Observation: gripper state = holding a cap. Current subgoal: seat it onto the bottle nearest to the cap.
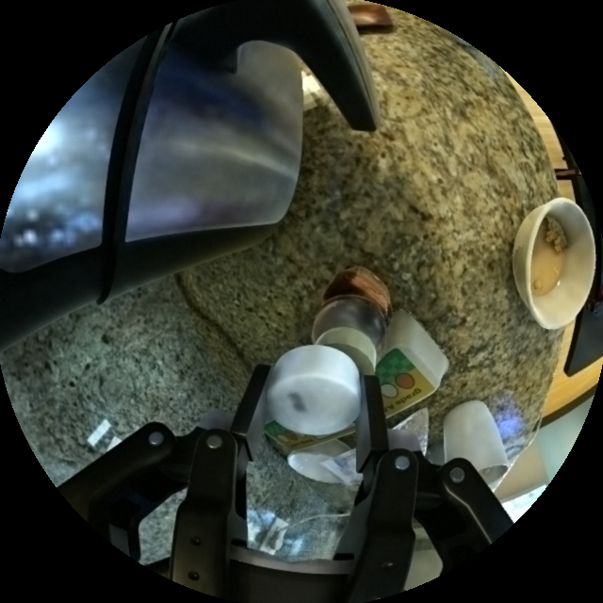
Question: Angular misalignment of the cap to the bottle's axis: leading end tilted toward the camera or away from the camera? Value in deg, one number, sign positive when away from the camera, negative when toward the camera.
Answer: 4

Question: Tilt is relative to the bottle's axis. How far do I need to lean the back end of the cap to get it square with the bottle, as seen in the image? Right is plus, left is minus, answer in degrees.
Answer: -13°

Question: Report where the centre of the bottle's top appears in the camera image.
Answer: [339, 372]

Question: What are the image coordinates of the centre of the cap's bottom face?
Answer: [315, 380]

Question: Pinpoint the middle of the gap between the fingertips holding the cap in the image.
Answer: [315, 384]

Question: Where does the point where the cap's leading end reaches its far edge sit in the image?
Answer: [307, 407]

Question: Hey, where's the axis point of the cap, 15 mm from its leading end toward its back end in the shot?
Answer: [313, 403]

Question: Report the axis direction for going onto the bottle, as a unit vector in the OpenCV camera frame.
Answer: [0.33, -0.35, 0.88]

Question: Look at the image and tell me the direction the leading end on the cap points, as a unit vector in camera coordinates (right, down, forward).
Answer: [0.11, -0.35, 0.93]

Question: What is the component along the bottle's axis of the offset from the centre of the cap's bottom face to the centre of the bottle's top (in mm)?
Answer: 9.5 mm

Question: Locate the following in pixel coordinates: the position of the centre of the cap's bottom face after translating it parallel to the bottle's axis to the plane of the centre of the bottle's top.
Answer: [320, 368]

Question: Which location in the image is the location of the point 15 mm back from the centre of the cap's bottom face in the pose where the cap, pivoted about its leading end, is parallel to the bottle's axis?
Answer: [305, 402]
